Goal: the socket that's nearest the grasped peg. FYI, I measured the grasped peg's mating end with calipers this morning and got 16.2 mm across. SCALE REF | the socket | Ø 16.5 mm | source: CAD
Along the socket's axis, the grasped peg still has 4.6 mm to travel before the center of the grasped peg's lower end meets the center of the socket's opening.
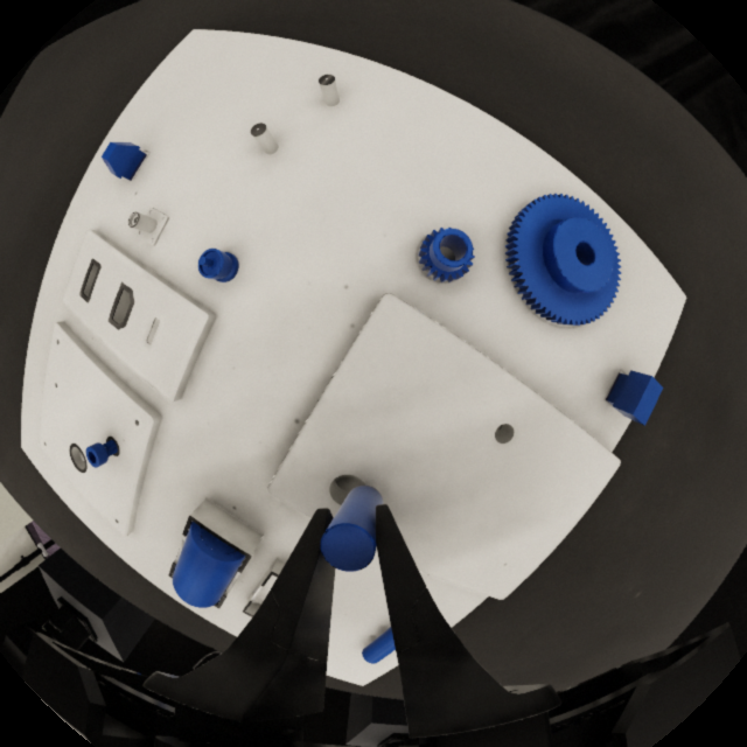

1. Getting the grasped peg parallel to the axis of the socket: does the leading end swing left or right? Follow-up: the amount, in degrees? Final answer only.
Left, 5°
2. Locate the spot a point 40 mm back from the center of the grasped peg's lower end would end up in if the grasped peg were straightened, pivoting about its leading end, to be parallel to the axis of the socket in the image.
(357, 563)
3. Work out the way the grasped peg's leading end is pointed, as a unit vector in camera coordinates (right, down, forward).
[0.08, 0.12, 0.99]
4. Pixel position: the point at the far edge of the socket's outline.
(345, 506)
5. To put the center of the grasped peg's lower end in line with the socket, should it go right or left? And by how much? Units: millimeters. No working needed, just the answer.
Left, 8.0 mm
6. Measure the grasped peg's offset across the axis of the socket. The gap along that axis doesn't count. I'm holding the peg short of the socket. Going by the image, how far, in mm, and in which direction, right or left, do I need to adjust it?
8.0 mm, left
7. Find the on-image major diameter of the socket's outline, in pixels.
38 px
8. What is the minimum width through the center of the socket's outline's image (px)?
31 px
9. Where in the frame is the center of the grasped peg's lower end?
(364, 502)
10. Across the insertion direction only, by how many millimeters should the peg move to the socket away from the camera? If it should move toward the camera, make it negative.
-1.5 mm
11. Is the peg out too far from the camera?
Yes
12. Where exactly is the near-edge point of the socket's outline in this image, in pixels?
(350, 475)
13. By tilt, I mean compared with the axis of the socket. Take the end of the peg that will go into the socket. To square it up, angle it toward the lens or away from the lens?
Toward the lens
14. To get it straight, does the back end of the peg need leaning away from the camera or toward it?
Away from the camera
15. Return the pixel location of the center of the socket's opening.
(348, 491)
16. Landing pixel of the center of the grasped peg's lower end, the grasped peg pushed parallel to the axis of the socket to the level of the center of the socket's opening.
(365, 497)
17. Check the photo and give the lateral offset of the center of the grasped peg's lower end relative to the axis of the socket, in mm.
8.2 mm
